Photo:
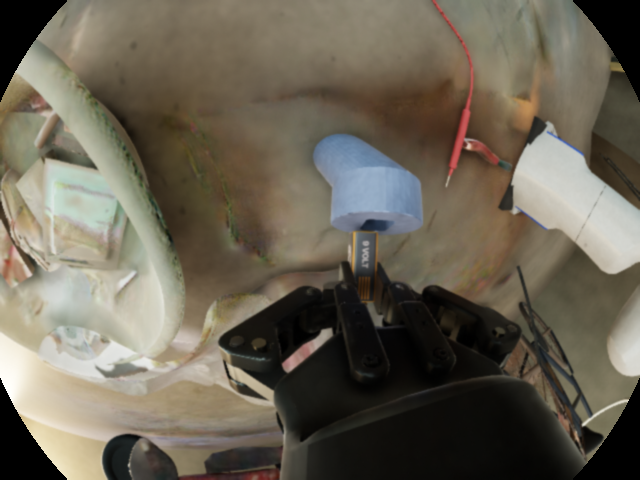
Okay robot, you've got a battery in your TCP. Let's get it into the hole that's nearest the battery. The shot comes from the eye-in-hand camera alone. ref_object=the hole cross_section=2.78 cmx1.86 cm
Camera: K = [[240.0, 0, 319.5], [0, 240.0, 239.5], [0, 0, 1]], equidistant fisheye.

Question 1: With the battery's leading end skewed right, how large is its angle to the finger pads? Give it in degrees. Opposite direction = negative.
0
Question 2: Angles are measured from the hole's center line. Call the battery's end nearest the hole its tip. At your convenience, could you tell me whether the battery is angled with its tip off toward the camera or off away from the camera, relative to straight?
Toward
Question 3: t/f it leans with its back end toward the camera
false
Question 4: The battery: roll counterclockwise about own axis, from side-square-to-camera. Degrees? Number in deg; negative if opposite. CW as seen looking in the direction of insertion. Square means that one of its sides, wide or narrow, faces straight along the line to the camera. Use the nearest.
-10
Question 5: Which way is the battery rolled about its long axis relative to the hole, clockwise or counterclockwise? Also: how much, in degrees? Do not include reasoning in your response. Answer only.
0°
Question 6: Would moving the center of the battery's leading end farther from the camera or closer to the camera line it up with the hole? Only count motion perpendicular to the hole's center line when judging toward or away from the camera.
closer
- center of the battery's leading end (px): (362, 232)
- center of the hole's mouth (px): (376, 225)
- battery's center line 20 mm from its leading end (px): (361, 262)
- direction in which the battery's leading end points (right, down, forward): [0.04, -1.00, 0.04]
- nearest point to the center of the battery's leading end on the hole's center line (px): (376, 230)
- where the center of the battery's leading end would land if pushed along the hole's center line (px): (362, 228)
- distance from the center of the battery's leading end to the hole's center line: 13.1 mm
